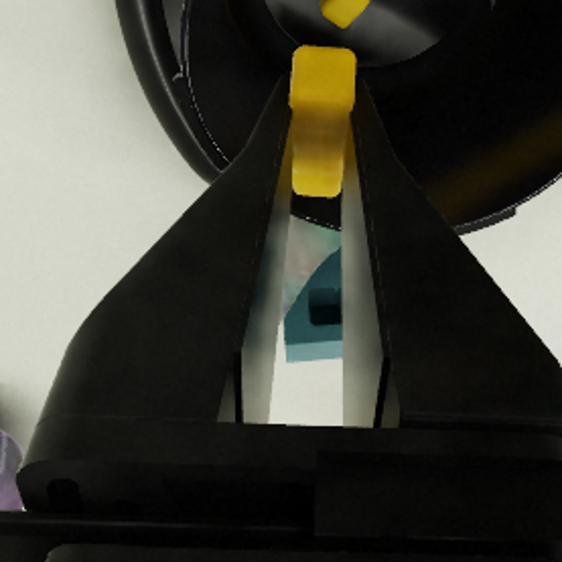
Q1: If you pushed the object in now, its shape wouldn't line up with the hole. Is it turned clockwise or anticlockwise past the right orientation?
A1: It's turned clockwise past it.
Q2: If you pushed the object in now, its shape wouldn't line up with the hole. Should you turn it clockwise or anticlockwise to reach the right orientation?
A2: Turn it anticlockwise.
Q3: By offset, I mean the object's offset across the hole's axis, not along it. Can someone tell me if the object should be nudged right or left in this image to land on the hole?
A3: It should be nudged right.
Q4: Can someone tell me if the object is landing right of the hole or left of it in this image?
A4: It's landing left of it.
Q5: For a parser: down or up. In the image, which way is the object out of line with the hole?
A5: up
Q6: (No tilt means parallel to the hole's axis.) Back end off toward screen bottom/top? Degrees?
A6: Toward screen bottom, 2.7°
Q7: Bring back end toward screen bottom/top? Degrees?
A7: Toward screen top, 2.7°
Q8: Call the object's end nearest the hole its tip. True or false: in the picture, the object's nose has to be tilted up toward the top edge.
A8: False
